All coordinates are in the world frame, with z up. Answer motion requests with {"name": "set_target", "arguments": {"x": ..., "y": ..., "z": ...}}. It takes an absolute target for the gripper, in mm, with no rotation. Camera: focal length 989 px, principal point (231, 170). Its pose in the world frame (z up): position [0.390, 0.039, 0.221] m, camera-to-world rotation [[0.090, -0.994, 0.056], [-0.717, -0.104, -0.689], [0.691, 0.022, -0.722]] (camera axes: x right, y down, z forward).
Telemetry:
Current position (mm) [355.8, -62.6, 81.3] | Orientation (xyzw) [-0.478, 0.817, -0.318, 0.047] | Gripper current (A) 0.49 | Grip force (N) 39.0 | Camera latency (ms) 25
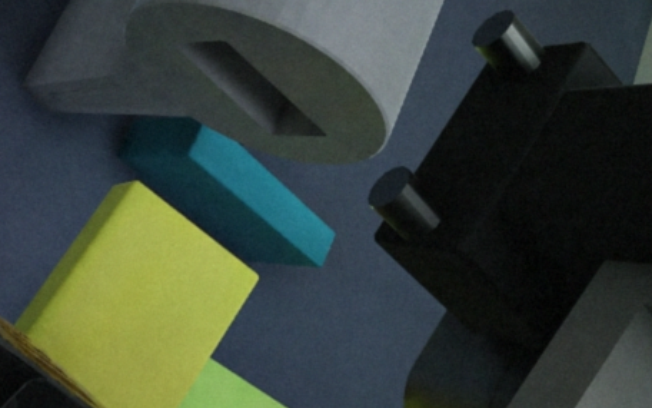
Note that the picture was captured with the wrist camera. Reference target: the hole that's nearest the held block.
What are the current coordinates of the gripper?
[355.8, -62.6, 81.3]
